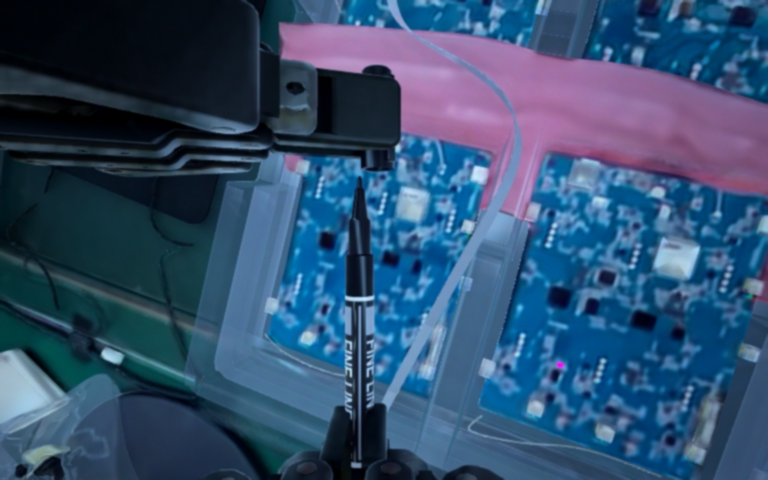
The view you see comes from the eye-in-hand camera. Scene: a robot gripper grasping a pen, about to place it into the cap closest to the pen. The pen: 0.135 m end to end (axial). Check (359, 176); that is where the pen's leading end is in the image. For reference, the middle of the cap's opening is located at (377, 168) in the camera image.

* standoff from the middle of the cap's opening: 1.7 mm

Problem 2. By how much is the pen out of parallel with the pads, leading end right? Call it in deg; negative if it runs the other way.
1

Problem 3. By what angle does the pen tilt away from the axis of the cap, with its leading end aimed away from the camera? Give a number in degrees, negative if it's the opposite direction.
-2

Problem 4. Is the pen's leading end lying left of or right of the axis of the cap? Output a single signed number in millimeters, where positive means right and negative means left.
-5.8

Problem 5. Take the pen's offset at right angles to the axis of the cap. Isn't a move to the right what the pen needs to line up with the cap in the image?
Yes
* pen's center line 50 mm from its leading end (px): (359, 324)

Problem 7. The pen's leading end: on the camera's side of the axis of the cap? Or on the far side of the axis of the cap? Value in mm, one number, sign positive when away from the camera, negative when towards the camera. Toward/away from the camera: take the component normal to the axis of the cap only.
4.7

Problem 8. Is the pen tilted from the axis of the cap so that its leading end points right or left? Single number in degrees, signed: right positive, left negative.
0

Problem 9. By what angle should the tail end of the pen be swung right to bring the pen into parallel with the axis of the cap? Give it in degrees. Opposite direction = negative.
0
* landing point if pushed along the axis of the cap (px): (359, 170)
